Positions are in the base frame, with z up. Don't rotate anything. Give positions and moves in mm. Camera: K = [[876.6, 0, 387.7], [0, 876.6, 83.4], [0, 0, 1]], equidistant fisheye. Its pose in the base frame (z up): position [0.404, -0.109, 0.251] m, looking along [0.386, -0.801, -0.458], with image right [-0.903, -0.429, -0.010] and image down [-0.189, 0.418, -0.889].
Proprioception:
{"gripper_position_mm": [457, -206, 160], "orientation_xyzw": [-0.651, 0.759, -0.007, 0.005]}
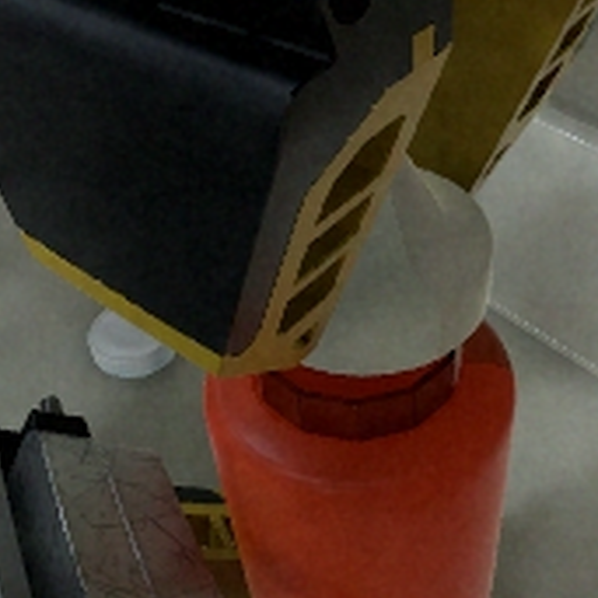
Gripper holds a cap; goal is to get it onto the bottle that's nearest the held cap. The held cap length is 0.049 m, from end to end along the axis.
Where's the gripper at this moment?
[457, -206, 160]
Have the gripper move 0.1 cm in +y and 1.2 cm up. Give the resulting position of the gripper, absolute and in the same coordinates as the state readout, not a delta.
[457, -205, 172]
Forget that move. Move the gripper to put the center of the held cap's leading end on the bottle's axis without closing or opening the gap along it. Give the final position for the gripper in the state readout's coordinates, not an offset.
[456, -201, 160]
